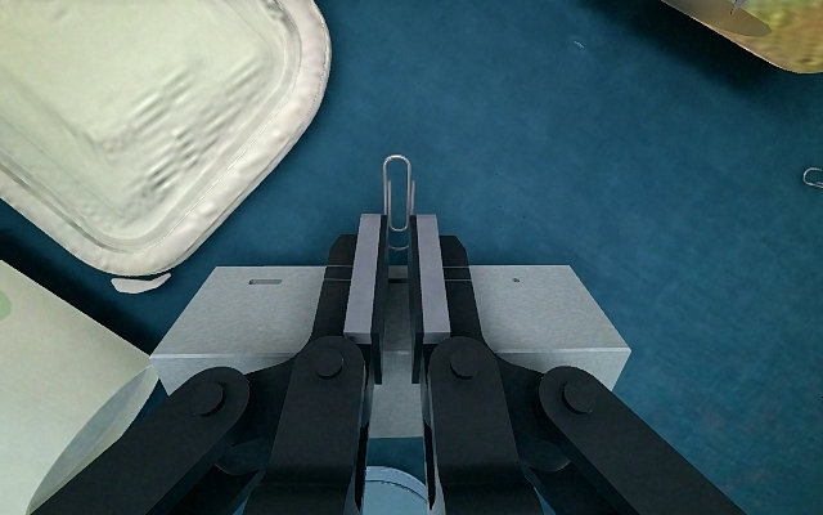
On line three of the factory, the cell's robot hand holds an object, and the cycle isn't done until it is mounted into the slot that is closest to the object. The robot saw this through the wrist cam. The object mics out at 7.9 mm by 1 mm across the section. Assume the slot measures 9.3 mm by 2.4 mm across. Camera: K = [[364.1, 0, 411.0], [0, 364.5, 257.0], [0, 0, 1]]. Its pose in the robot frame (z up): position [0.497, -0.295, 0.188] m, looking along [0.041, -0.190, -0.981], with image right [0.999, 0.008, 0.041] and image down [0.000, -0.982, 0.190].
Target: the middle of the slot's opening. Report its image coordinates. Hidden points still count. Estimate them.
[392, 281]

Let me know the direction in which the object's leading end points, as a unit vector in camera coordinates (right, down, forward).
[-0.03, 0.77, 0.64]

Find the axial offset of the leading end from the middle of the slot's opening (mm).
9.5 mm

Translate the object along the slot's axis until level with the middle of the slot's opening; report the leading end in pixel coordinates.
[398, 277]

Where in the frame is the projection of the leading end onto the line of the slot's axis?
[392, 253]

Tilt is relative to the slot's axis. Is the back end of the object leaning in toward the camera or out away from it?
toward

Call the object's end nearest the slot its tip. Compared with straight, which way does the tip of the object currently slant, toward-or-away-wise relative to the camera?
Away from the camera

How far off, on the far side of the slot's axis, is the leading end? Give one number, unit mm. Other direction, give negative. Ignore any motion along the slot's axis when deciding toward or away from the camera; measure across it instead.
1.6

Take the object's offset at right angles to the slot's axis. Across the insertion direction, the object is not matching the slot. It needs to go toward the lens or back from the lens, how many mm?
Toward the lens, 1.6 mm.

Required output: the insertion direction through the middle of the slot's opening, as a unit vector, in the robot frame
[0.00, -0.93, -0.37]

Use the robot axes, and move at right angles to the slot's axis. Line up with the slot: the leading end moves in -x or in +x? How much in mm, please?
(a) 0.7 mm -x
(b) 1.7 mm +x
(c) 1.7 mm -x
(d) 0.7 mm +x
c

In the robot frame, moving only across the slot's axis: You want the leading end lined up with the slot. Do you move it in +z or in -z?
+z

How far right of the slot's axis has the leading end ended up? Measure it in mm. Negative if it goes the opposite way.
1.7

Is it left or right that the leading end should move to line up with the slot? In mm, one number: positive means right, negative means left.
-1.7
